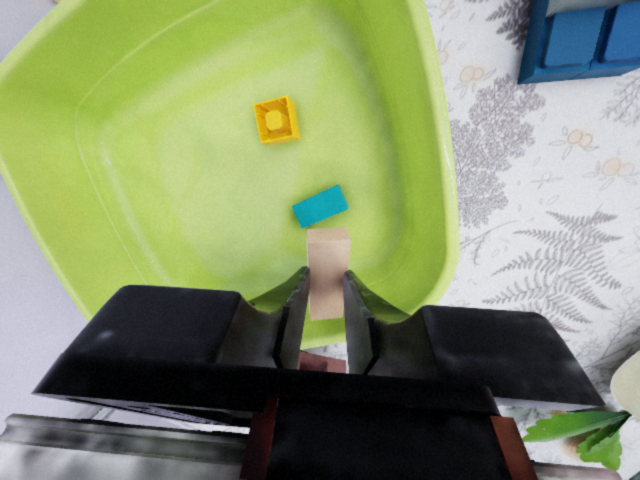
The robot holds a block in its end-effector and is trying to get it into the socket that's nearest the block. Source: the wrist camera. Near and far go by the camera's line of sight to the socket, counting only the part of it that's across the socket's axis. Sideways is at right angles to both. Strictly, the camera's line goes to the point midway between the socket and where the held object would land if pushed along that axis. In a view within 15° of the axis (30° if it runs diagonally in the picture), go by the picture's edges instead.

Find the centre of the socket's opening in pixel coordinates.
(313, 367)
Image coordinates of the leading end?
(325, 311)
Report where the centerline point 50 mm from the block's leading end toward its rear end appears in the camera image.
(327, 265)
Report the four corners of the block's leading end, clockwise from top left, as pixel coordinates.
(308, 305), (339, 302), (342, 318), (310, 321)
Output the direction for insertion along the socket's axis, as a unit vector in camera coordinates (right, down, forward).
[-0.22, 0.80, 0.56]
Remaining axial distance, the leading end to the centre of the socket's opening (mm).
79.6 mm
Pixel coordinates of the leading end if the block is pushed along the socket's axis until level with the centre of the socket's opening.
(306, 361)
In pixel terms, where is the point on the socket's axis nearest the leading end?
(335, 318)
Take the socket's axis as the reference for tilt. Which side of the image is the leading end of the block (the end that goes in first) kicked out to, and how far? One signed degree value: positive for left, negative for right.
-11.4°
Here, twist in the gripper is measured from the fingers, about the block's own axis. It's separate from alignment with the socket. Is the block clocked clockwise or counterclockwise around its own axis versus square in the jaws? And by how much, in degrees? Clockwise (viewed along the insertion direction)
Counterclockwise, 9.7°
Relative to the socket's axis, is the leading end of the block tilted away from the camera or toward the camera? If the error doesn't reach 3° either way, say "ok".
Away
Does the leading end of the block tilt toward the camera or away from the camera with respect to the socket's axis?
Away
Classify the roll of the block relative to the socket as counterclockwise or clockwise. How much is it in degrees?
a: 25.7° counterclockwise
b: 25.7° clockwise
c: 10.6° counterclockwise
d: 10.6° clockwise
c
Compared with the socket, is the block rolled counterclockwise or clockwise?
Counterclockwise
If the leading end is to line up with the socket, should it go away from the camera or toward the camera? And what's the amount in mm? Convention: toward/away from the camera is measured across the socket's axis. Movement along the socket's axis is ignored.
Toward, 1.8 mm
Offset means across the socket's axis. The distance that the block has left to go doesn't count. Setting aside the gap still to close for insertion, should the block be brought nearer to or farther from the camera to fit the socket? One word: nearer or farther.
nearer
